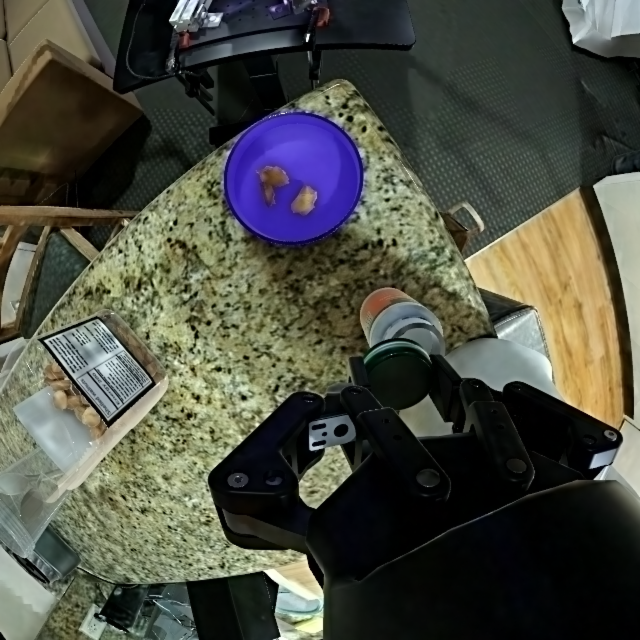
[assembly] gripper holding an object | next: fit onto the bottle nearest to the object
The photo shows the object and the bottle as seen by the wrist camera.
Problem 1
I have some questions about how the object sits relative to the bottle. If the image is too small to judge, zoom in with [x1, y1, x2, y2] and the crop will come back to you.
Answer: [250, 240, 470, 460]
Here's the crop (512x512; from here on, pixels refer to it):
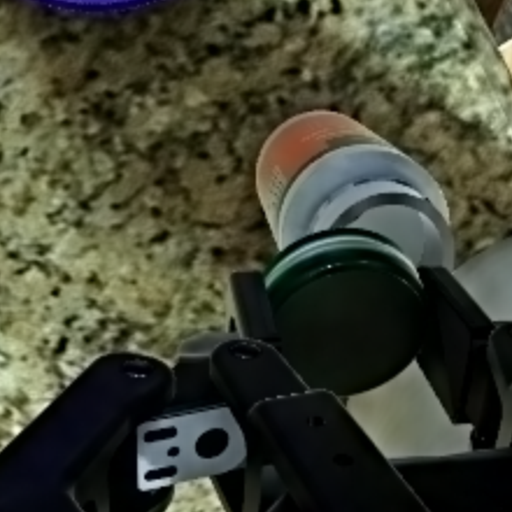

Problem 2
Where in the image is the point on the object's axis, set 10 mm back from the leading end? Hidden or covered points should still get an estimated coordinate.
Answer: [343, 325]

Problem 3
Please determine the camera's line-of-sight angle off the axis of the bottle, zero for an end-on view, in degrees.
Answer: 25°

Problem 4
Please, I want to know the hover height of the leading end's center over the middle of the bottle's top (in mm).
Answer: 17.6 mm

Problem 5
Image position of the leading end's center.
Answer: [335, 299]

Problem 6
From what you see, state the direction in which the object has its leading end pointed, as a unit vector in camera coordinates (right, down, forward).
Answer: [0.02, -0.46, 0.89]

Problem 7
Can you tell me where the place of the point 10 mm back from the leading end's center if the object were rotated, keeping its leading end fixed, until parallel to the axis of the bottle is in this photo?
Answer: [344, 316]

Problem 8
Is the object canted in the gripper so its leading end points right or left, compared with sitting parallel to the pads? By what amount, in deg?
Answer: 0°

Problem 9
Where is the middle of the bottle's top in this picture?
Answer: [387, 262]

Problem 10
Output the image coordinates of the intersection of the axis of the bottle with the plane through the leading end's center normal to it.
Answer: [406, 287]

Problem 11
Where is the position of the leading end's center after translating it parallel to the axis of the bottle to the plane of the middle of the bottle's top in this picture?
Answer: [322, 272]

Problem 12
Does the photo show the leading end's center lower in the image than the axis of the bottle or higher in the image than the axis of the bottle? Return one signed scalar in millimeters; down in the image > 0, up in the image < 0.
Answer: 2.7

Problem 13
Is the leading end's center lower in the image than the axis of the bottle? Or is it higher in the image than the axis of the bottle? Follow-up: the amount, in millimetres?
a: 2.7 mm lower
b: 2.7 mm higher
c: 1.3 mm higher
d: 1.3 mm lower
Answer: a

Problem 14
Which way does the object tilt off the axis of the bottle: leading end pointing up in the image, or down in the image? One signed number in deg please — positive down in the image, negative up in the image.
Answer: -14

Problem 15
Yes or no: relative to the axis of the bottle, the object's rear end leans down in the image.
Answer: yes
